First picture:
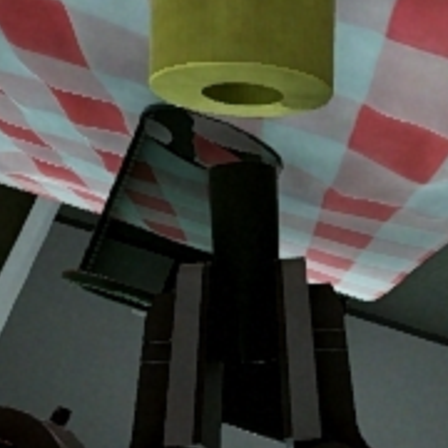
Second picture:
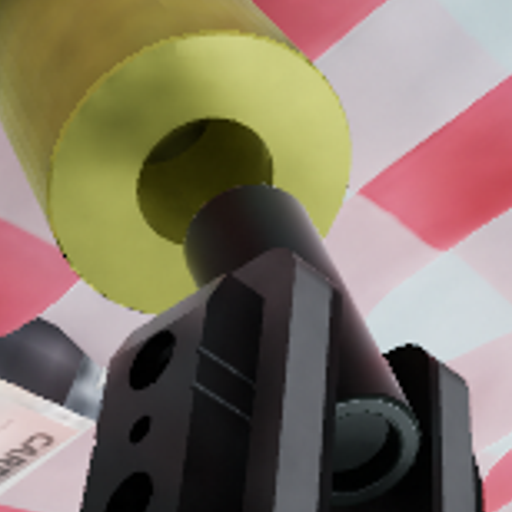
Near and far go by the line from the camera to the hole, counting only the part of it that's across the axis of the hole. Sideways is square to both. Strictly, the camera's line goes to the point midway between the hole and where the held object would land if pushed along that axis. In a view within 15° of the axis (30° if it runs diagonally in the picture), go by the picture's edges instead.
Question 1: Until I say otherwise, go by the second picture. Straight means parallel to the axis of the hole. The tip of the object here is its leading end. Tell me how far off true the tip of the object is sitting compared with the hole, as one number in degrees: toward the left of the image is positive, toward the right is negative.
-4°
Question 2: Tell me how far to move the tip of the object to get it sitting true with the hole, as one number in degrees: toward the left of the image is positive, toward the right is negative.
4°
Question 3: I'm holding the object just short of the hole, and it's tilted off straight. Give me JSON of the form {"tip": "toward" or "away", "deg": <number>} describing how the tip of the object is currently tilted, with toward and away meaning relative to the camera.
{"tip": "away", "deg": 3}
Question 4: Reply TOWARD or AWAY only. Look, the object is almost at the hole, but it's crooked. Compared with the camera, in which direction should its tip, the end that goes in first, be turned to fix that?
TOWARD
